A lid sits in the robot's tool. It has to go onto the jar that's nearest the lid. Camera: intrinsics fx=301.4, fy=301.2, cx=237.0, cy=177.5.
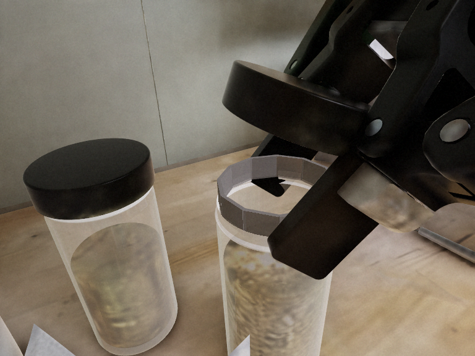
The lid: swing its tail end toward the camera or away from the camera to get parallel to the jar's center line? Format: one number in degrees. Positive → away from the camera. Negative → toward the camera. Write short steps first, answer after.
Bottom at [294, 124]
10 mm back along its center line: [305, 95]
If it were straight, that would be at [296, 94]
The difference has a component of 1.1 px away from the camera
At about 0.81 px/mm, that's 1.1 / 0.81 = 1.4 mm
Its tail end leans asin(1.4 / 10) = 8° that way, so its bottom points toward the camera
Final answer: -8
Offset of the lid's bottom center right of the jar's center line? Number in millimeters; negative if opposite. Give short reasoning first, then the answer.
Bottom at [294, 124], jar at [277, 179]
Gap along the axis ≈ 20.2 mm
Pushed straight on, it lands at [290, 177]
Its miss has a component of 12.7 px right
Scale that way ≈ 2.78 px/mm
Offset = 12.7 / 2.78 = 4.6 mm
Final answer: 4.6
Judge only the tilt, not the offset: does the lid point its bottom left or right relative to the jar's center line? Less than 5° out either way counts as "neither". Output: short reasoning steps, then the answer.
Bottom at [294, 124]
10 mm back along its center line: [305, 95]
If it were straight, that would be at [296, 94]
The difference has a component of 10.0 px right
At about 3.2 px/mm, that's 10.0 / 3.2 = 3.1 mm
Its tail end leans asin(3.1 / 10) = 18° that way, so its bottom points left
Final answer: left
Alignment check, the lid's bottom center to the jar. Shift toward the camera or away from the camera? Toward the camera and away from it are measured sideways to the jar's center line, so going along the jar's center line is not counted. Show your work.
Bottom at [294, 124], jar at [277, 179]
Gap along the axis ≈ 20.2 mm
Pushed straight on, it lands at [290, 177]
Its miss has a component of 3.0 px away from the camera
Scale that way ≈ 1.36 px/mm
Offset = 3.0 / 1.36 = 2.2 mm
Final answer: toward
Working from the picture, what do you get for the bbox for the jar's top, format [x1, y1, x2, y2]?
[217, 154, 341, 216]
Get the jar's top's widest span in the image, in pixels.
124 px
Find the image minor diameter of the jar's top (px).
62 px
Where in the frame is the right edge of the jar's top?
[341, 183]
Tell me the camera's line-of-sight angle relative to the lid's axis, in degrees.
79°
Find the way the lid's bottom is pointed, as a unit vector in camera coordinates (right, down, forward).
[-0.30, 0.87, 0.40]
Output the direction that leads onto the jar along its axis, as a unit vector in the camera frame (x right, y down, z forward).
[0.03, 0.87, 0.49]
